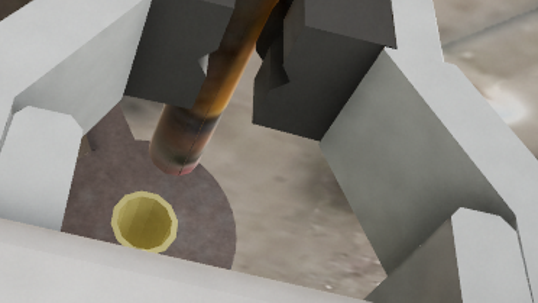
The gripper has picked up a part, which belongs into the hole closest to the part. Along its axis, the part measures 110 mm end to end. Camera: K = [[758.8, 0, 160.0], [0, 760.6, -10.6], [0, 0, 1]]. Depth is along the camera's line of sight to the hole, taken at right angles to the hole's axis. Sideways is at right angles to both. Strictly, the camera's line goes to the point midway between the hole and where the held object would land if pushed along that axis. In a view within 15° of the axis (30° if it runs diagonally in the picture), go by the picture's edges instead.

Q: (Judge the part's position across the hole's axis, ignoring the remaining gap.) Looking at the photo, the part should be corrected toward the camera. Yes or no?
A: No
